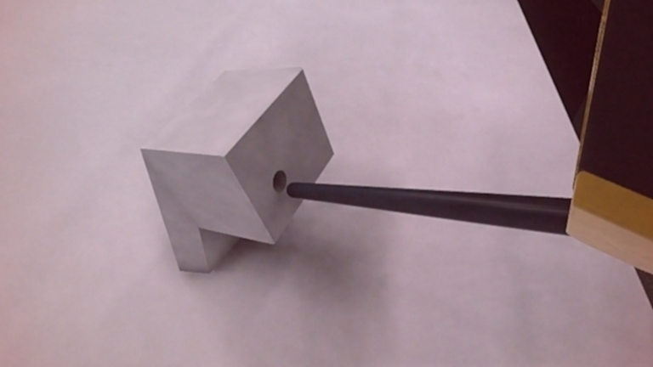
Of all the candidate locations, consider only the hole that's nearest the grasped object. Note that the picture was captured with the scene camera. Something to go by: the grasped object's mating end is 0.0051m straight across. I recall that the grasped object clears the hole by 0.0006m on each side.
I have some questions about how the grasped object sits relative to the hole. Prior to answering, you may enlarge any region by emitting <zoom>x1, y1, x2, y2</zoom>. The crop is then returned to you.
<zoom>240, 120, 370, 250</zoom>
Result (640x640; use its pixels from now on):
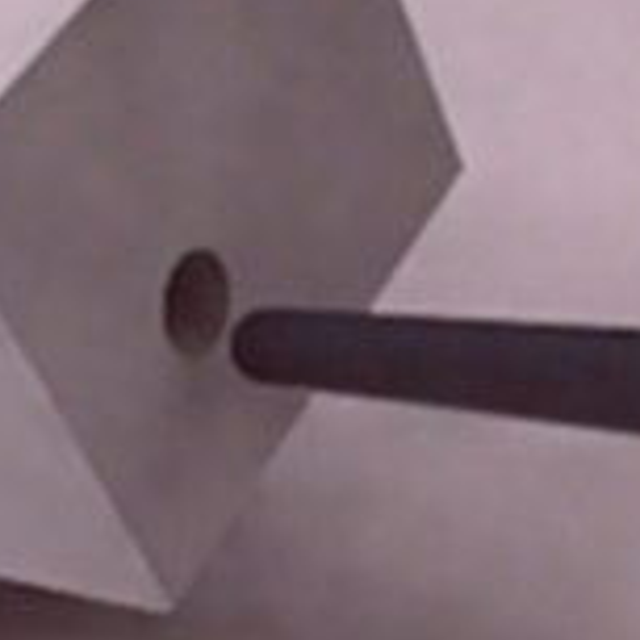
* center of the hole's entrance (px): (197, 303)
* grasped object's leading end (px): (239, 343)
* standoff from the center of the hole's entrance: 2.2 mm
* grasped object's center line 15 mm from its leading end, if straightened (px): (468, 374)
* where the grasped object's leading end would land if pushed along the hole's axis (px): (208, 339)
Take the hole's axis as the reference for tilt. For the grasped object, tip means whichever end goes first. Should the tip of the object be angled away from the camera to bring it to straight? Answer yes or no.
no
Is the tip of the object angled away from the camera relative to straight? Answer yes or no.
yes
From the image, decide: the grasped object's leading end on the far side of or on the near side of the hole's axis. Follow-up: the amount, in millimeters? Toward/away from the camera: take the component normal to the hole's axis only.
far side, 1.5 mm
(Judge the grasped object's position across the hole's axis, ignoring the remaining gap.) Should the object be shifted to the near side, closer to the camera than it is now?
Yes
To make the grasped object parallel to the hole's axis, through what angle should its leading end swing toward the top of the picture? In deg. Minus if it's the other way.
1.7
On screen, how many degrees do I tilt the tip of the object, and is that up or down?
1.7°, up
